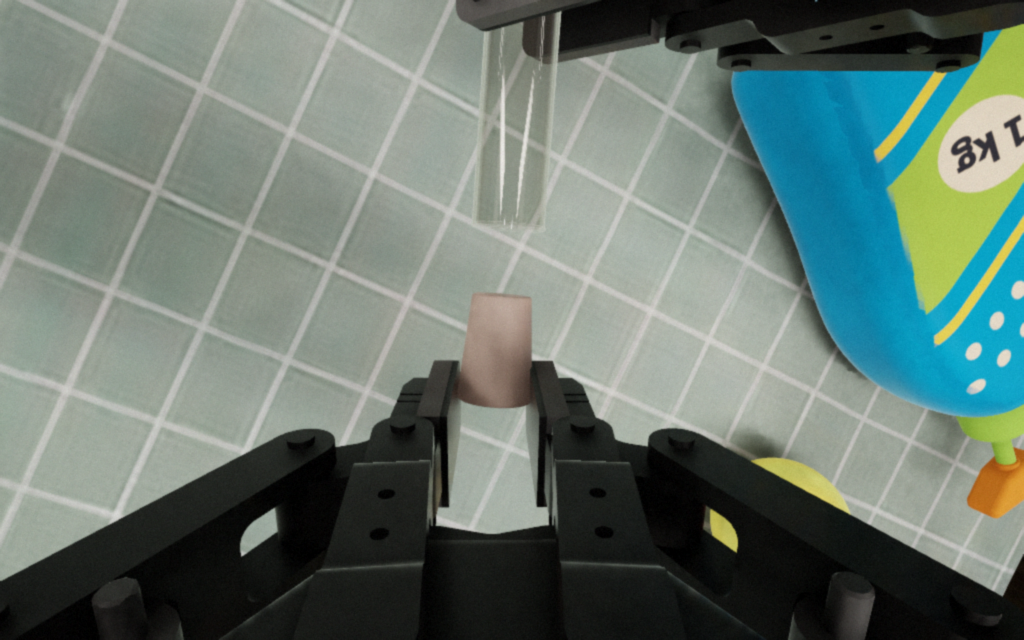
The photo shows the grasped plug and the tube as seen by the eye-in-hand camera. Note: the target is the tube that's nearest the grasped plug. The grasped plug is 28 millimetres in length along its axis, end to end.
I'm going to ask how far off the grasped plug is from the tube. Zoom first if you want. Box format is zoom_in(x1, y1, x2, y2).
zoom_in(400, 140, 690, 430)
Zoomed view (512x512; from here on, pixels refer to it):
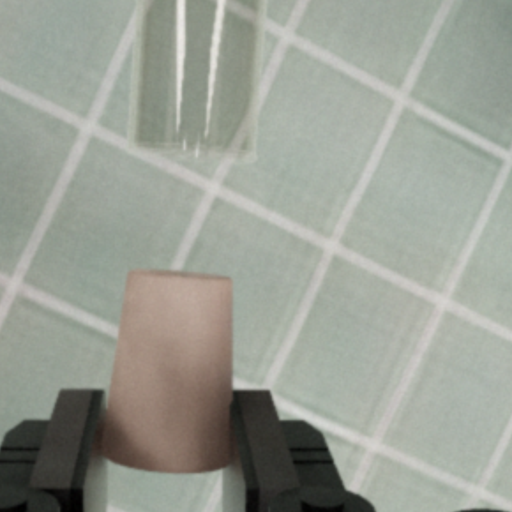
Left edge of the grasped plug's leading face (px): (127, 269)
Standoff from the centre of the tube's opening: 17 mm
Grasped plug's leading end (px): (180, 273)
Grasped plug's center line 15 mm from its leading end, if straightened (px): (173, 374)
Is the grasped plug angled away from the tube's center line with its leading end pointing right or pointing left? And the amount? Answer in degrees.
0°
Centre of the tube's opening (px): (190, 157)
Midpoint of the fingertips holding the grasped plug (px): (164, 466)
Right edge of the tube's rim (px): (247, 161)
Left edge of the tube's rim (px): (133, 153)
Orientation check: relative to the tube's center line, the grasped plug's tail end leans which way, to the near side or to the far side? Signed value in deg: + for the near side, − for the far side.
1
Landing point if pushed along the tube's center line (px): (188, 155)
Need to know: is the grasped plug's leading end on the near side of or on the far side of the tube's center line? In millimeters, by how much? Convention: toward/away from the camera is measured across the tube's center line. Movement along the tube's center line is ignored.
Unclear from this view: probably between 19 mm to the near side and 3 mm to the far side. I'd look again from closer, or from another side.
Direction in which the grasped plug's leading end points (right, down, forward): [0.08, -0.99, -0.09]
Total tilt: 1°
